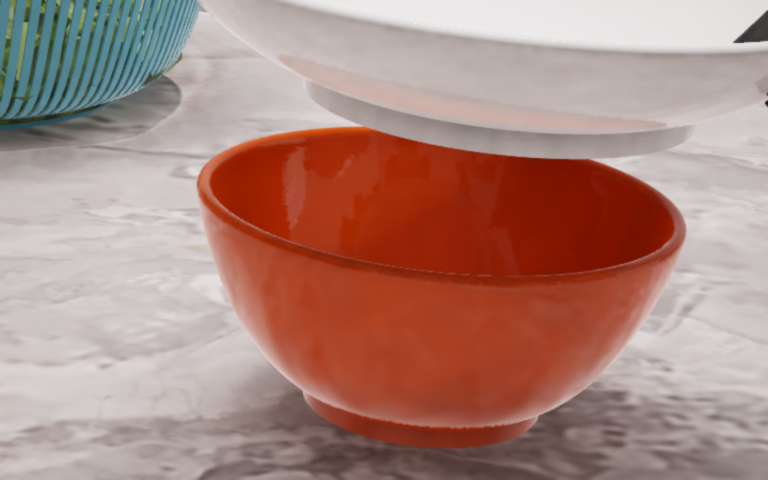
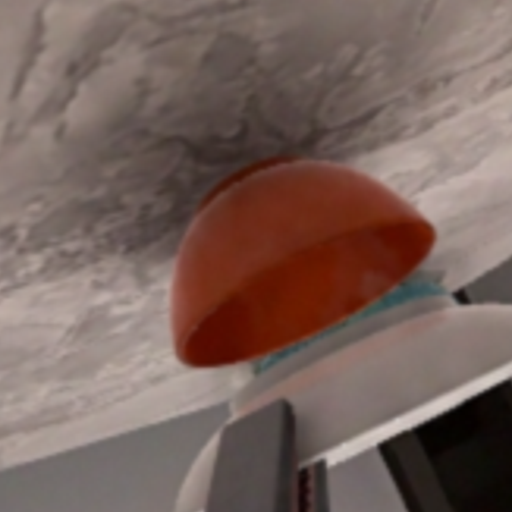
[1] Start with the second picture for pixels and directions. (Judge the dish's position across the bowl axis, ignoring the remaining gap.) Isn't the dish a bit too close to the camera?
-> Yes
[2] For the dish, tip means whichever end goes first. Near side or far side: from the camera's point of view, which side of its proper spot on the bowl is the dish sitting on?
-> Near side
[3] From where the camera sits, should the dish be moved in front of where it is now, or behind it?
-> behind
